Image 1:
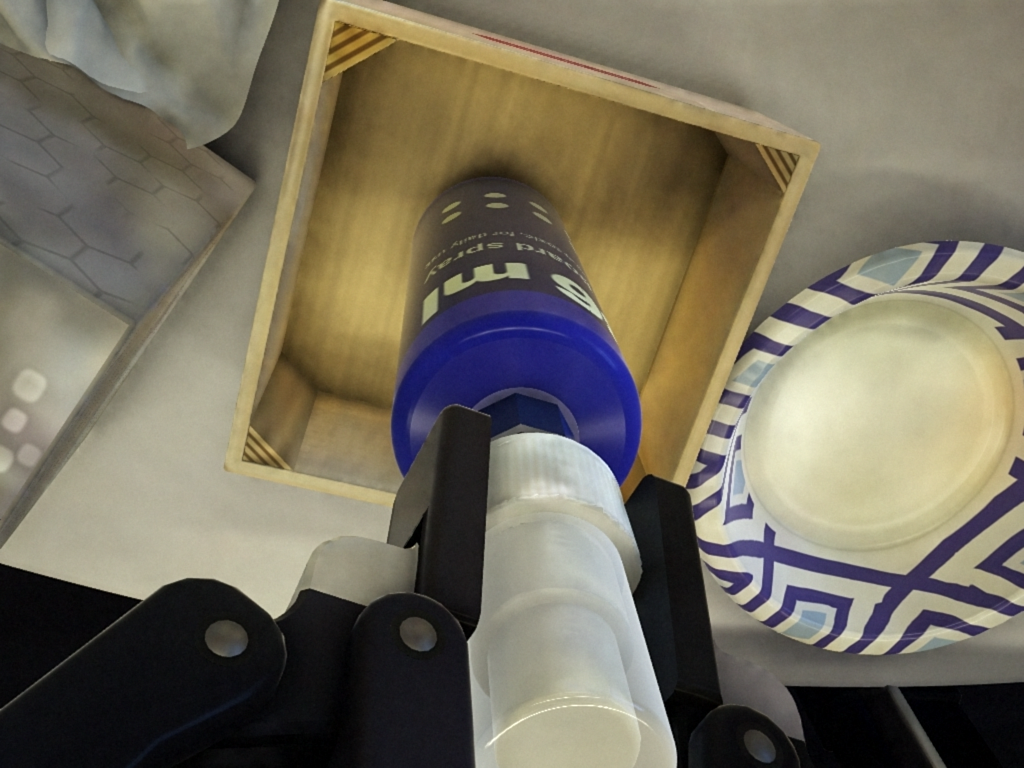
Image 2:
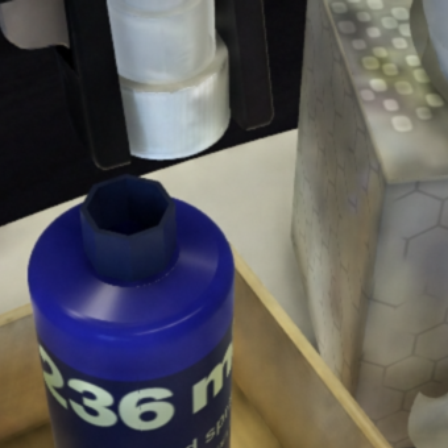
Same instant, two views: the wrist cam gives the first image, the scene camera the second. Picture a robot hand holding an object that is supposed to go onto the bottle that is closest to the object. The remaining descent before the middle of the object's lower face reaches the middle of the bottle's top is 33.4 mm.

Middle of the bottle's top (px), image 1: (524, 479)
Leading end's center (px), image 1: (529, 516)
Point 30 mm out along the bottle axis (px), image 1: (537, 570)
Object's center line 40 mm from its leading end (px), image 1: (560, 704)
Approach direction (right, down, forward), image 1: [-0.06, -0.39, 0.92]
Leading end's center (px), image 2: (164, 115)
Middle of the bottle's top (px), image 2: (127, 206)
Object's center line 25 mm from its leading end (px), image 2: (157, 16)
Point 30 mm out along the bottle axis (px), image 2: (121, 106)
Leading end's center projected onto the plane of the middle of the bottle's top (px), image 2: (167, 227)
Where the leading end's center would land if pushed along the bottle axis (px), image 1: (515, 421)

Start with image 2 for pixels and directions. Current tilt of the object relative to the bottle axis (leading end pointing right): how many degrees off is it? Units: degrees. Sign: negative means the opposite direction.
+1

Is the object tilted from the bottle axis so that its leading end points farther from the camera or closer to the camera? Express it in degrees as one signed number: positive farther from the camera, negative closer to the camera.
0

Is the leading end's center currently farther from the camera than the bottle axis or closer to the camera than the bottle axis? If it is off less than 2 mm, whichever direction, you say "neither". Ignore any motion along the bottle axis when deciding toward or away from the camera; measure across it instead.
Closer

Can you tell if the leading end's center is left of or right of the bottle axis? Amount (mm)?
Right, 9.0 mm

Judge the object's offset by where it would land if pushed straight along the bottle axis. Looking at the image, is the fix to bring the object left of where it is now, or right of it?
The fix is to bring it left.
